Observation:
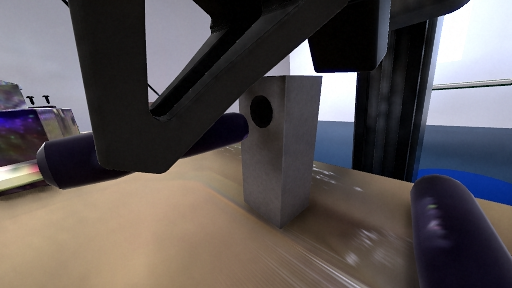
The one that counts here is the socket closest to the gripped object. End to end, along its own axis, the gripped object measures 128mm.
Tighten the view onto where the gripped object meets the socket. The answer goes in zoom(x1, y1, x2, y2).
zoom(190, 80, 290, 180)
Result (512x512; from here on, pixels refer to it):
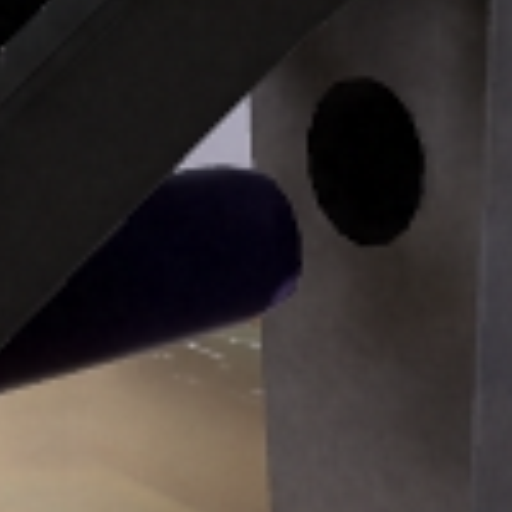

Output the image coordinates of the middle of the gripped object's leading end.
[268, 236]

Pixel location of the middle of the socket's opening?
[361, 163]

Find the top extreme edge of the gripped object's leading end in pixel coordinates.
[253, 165]

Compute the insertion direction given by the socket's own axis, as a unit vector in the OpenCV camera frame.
[0.74, -0.24, 0.63]

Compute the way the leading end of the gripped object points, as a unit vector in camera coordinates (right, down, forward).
[0.74, -0.25, 0.62]

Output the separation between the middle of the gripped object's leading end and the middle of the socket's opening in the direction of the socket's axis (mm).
11.4 mm

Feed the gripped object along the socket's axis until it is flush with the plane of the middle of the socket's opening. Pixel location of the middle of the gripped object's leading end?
[366, 214]

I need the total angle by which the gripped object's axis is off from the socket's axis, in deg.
1°
